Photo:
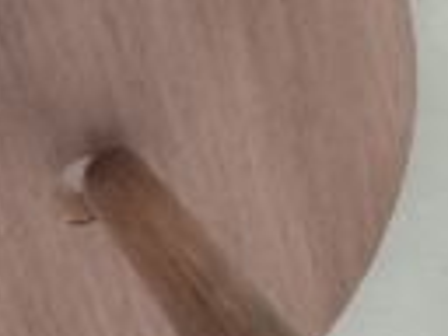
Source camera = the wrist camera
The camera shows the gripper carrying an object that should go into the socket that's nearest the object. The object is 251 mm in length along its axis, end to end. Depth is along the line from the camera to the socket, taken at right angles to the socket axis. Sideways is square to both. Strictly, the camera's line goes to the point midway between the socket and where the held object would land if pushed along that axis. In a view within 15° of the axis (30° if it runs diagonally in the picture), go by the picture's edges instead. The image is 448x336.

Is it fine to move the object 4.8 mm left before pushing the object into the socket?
Not yet. Tilt the object's back end 2° right and 20° away from the camera, pivoting on its leading end. Then make that move, and slide it straight in.
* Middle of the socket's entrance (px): (87, 190)
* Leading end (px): (115, 179)
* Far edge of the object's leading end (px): (137, 204)
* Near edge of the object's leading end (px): (93, 155)
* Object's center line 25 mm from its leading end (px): (143, 217)
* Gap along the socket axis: 3.5 mm
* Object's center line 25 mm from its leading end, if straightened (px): (180, 247)
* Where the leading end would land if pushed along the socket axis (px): (107, 171)
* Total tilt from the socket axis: 20°
